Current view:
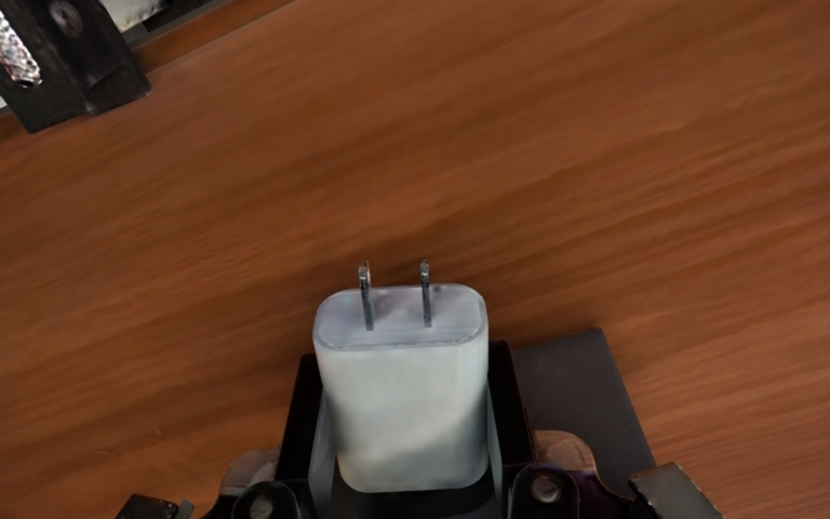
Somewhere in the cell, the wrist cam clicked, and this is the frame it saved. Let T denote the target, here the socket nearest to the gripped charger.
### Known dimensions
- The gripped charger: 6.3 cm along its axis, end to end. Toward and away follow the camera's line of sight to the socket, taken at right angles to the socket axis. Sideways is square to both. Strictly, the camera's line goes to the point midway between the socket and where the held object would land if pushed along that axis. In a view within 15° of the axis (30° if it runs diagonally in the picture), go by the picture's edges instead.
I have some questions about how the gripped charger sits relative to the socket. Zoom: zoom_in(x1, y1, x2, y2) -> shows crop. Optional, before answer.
zoom_in(170, 59, 630, 519)
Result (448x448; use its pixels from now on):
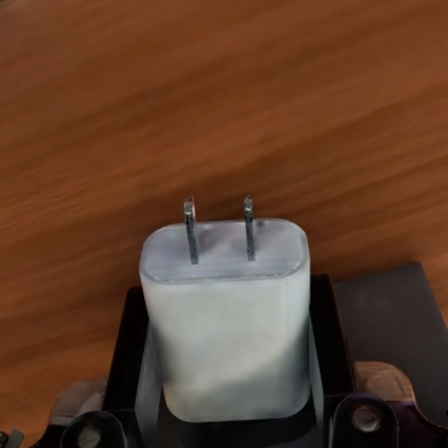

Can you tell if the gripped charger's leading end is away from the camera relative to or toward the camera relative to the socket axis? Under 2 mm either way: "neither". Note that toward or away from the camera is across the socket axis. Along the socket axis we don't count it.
away

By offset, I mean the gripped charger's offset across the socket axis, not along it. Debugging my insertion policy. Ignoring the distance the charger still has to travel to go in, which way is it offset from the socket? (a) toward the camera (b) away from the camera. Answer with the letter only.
b

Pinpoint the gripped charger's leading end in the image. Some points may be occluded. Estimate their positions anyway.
(237, 385)

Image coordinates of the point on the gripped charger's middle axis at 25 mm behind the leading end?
(230, 319)

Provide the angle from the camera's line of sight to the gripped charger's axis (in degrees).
39

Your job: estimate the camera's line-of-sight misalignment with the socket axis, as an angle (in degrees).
40

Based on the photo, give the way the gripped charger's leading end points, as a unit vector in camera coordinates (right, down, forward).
[0.07, 0.83, 0.55]

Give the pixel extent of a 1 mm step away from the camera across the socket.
2.9

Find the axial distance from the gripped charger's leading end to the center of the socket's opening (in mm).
8

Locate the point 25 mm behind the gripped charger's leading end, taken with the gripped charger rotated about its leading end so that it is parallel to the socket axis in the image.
(205, 323)

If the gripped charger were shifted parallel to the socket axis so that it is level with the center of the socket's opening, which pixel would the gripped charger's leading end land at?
(246, 402)
